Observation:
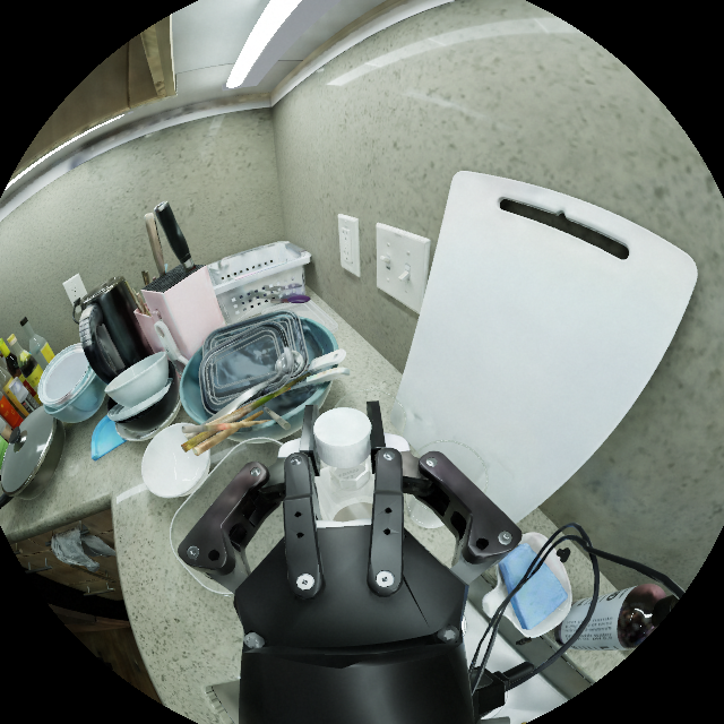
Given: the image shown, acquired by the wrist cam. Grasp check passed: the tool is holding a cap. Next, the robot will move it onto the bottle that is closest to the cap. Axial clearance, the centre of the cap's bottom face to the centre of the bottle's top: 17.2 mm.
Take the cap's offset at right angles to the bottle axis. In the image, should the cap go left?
No

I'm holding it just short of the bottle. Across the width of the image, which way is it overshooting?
To the left.

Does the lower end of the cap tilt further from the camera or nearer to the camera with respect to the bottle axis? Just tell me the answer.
nearer

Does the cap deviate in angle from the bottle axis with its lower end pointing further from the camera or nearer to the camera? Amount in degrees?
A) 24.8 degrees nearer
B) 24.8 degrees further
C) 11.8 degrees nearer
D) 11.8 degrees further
C

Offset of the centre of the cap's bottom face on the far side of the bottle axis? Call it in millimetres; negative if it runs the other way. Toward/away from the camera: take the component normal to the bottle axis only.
+1.7

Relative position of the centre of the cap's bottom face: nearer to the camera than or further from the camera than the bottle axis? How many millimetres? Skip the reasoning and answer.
further, 1.7 mm

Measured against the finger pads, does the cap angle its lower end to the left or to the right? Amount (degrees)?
left, 0.4 degrees

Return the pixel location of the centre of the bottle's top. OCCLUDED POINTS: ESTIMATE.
(348, 463)

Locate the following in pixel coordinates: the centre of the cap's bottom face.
(344, 447)

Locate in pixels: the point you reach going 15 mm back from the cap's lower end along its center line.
(342, 427)

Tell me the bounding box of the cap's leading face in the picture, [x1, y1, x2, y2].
[317, 428, 371, 468]

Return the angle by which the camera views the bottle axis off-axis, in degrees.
27.3 degrees

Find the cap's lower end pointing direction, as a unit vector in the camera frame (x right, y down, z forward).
[0.03, 0.87, 0.50]

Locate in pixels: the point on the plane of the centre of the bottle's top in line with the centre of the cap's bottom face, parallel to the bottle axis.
(346, 461)
